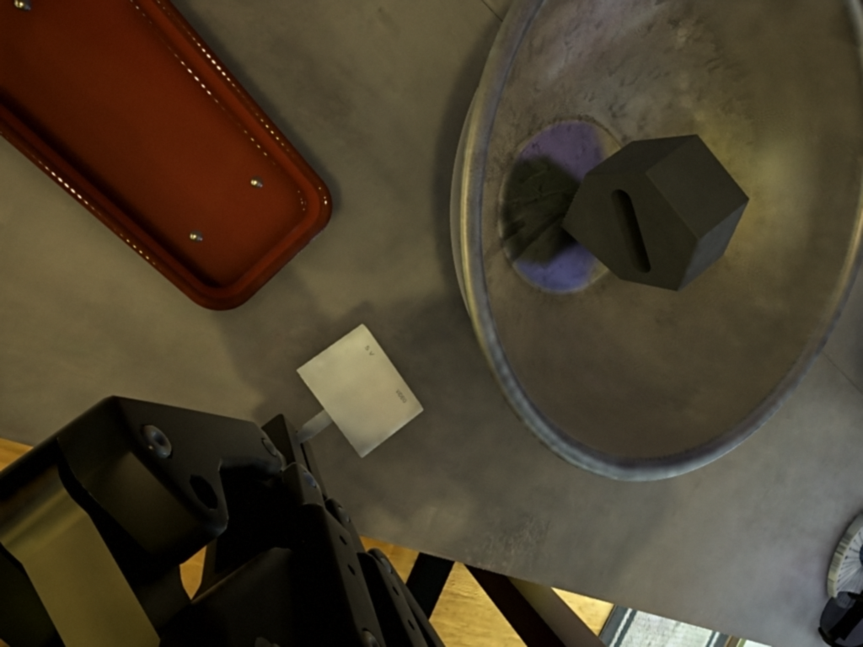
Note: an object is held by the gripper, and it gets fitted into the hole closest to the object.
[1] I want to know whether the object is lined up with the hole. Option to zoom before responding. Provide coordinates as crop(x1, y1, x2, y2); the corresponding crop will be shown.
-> crop(220, 0, 710, 490)
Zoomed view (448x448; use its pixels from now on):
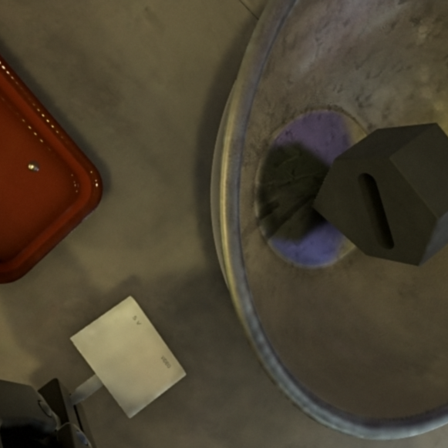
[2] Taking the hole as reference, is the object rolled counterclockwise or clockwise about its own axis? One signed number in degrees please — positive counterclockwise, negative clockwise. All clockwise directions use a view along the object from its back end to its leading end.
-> 16
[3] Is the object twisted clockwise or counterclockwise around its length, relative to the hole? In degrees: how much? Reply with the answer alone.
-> counterclockwise, 16°
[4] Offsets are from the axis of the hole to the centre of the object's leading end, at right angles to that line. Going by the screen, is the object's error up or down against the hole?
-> The error is up on the screen.
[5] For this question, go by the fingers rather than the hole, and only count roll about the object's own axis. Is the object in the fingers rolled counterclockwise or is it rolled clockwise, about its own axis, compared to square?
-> counterclockwise
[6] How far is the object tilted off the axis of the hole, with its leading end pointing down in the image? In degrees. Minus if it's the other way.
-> 0
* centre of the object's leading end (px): [158, 335]
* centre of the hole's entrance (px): [376, 212]
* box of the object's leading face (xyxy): [130, 295, 186, 374]
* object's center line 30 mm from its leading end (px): [92, 384]
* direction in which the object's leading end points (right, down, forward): [0.79, -0.58, 0.22]
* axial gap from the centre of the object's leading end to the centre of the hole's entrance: 108.2 mm
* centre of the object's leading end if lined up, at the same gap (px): [178, 363]
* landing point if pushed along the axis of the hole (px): [358, 189]
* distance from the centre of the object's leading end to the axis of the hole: 12.8 mm
